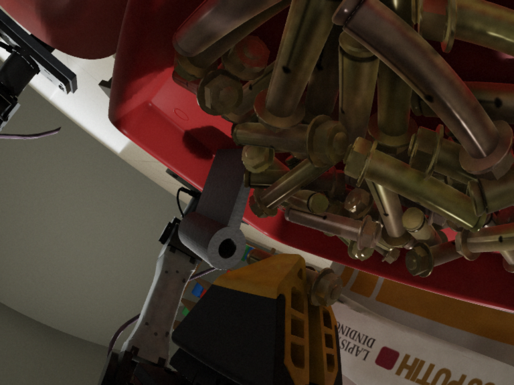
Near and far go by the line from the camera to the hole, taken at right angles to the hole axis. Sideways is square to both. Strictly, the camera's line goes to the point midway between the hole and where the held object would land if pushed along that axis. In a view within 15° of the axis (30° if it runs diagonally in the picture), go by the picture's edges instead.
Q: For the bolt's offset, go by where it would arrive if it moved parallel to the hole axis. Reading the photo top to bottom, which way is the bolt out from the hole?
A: Toward the top
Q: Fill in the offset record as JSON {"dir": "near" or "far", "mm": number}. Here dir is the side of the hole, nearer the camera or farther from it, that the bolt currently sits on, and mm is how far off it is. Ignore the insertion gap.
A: {"dir": "near", "mm": 4.2}
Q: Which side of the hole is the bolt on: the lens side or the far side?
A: the lens side
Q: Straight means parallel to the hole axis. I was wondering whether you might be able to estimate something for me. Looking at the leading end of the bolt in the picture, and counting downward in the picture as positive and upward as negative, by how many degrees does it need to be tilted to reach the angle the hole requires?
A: -1.7°
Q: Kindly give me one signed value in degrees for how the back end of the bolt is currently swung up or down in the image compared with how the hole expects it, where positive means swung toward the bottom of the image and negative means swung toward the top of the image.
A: -1.7°
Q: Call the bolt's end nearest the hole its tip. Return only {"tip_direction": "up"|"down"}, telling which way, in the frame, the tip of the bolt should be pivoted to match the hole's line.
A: {"tip_direction": "up"}
